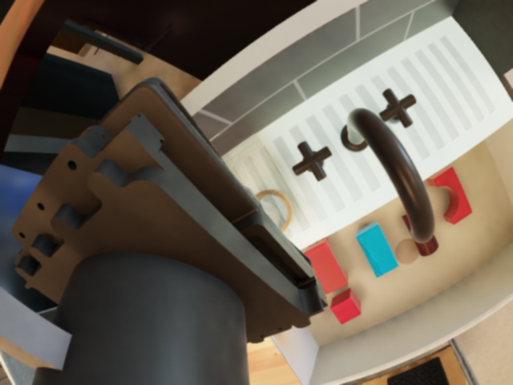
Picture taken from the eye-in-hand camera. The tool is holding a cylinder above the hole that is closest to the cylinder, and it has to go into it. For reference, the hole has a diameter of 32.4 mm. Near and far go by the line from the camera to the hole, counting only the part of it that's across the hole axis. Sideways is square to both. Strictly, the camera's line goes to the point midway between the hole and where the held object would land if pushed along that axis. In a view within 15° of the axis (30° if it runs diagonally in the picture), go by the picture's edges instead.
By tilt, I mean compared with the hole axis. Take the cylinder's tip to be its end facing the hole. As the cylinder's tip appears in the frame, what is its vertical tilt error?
Tip tilted down

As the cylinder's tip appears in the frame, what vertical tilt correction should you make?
Tip tilted up

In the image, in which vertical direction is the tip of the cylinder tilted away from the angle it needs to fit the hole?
Down

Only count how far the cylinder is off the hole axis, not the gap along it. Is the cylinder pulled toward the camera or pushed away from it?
pushed

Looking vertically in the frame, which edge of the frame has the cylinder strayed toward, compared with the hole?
The bottom edge

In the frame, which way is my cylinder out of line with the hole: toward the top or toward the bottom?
bottom
